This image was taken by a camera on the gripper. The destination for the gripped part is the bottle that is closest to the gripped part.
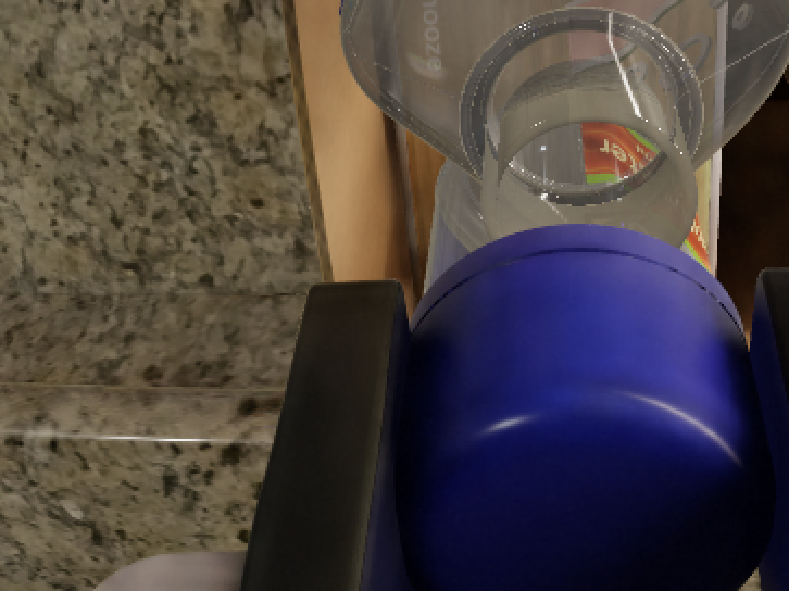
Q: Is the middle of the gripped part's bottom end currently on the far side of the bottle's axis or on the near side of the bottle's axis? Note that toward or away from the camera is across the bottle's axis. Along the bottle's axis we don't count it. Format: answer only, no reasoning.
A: Near side
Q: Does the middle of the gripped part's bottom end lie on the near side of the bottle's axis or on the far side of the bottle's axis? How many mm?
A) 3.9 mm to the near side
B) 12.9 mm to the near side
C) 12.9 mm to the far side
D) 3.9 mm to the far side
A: A
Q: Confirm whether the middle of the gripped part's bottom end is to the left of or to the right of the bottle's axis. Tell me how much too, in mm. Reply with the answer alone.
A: Left, 2.8 mm
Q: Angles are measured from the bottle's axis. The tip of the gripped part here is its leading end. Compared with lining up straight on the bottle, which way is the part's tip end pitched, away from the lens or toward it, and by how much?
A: Away from the lens, 2°
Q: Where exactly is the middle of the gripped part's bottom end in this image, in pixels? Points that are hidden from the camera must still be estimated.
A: [574, 367]
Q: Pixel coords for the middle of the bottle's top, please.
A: [589, 204]
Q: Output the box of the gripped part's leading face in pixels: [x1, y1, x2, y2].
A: [403, 221, 744, 488]
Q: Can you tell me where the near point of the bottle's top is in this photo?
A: [582, 107]
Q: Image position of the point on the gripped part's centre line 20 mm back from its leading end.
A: [580, 532]
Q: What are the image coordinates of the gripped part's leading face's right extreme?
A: [745, 352]
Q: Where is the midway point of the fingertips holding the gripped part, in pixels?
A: [576, 354]
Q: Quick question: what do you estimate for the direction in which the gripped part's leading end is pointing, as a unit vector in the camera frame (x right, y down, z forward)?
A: [0.02, -0.41, 0.91]
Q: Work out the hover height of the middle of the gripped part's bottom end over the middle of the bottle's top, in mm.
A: 33.2 mm
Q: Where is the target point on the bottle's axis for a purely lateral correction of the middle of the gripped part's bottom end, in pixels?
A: [608, 396]
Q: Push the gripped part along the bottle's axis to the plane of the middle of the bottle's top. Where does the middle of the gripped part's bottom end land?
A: [562, 178]
